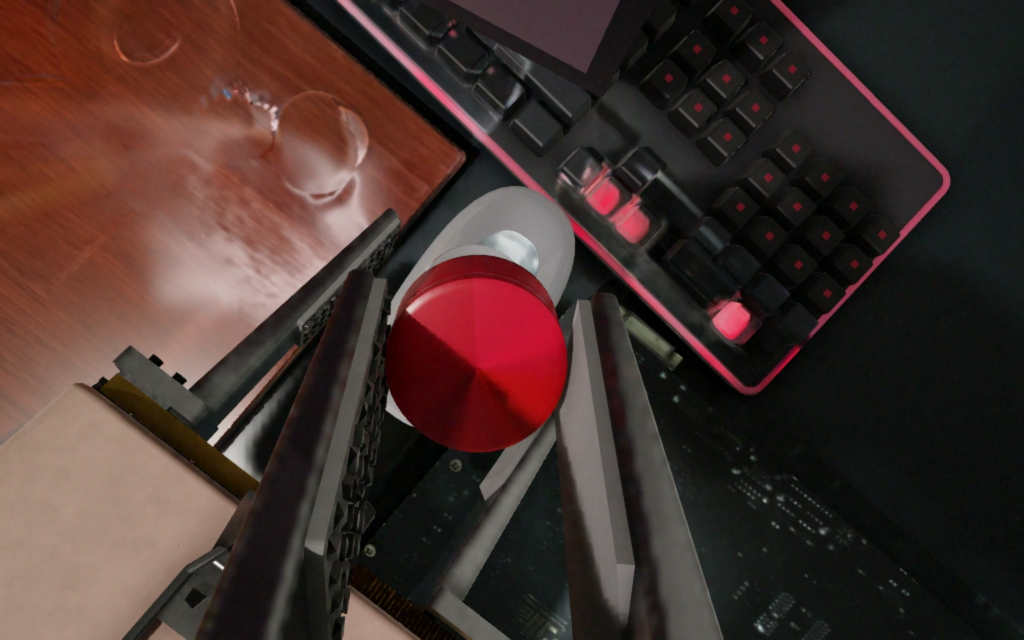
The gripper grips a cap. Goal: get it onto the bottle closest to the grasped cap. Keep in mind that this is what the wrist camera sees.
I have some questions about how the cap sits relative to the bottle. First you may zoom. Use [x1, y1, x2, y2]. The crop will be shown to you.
[330, 200, 620, 490]
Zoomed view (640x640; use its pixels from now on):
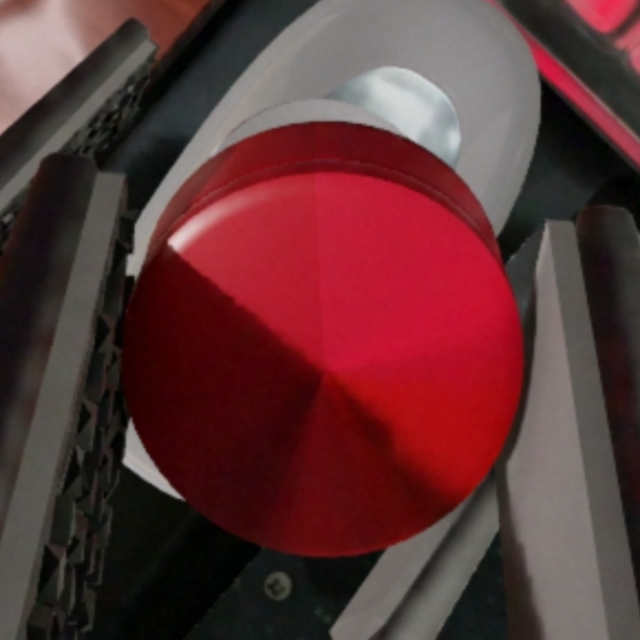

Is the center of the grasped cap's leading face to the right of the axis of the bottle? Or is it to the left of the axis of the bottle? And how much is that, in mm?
right, 0.4 mm

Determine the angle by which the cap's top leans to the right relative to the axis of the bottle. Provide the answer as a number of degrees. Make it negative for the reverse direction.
-0.8

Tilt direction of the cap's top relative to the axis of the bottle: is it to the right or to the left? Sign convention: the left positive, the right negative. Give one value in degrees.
0.8

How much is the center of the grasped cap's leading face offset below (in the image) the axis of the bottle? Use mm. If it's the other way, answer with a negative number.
7.4

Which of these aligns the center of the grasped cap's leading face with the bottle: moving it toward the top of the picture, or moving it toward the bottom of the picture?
up

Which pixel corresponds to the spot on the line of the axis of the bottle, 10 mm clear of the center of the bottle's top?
[319, 218]

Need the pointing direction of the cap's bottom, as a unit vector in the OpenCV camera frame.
[-0.05, -0.27, 0.96]

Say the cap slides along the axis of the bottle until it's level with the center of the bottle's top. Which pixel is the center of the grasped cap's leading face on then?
[322, 295]

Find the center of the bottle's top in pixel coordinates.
[318, 222]

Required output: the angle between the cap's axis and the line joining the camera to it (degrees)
17.1°

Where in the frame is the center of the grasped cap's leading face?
[325, 300]

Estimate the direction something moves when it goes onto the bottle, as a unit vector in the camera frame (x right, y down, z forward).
[-0.06, 0.01, 1.00]

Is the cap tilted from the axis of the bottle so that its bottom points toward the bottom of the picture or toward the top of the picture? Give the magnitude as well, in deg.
up, 16.1°

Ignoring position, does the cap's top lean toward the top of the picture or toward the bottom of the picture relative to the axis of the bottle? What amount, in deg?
down, 16.1°

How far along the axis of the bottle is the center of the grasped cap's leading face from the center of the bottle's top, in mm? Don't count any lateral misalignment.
Hard to tell from nearly end-on: roughly 19 to 36 mm. A side view would settle it.
